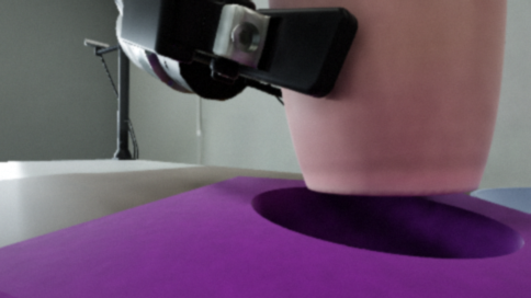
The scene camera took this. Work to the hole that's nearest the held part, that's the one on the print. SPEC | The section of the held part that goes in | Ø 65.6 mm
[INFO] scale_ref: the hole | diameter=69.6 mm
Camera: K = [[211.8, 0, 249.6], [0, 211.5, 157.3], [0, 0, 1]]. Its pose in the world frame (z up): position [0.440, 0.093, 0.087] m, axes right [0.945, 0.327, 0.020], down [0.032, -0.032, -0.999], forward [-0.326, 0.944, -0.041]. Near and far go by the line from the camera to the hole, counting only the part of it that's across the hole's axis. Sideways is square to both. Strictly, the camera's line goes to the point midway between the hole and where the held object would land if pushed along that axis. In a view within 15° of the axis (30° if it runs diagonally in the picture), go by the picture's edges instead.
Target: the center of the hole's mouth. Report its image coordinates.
(354, 205)

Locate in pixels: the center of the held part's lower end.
(378, 187)

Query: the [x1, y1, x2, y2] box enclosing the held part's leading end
[307, 182, 479, 197]

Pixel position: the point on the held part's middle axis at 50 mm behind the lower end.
(367, 62)

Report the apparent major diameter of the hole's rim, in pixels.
274 px

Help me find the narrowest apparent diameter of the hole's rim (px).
60 px

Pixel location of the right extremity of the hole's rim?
(506, 225)

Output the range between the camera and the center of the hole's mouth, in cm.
8.1 cm

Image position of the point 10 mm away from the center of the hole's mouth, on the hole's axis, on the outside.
(356, 175)

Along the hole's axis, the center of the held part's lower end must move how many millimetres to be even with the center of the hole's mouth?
4 mm

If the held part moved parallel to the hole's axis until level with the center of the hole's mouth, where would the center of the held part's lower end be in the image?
(377, 198)

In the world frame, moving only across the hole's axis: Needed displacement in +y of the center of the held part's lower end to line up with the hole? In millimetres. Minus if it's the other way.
-15

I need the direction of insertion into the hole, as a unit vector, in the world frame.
[0.00, 0.00, -1.00]

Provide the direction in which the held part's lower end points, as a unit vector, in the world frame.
[0.10, -0.07, -0.99]

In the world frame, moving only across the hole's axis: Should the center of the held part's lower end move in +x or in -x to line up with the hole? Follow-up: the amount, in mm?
-x, 10 mm

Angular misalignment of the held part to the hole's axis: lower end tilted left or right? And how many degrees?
Right, 6°

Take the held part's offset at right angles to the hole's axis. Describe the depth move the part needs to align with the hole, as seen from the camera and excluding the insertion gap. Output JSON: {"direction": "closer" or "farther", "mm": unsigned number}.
{"direction": "closer", "mm": 17}

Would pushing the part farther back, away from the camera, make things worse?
Yes

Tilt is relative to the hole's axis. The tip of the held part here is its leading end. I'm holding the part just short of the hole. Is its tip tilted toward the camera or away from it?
Toward the camera.
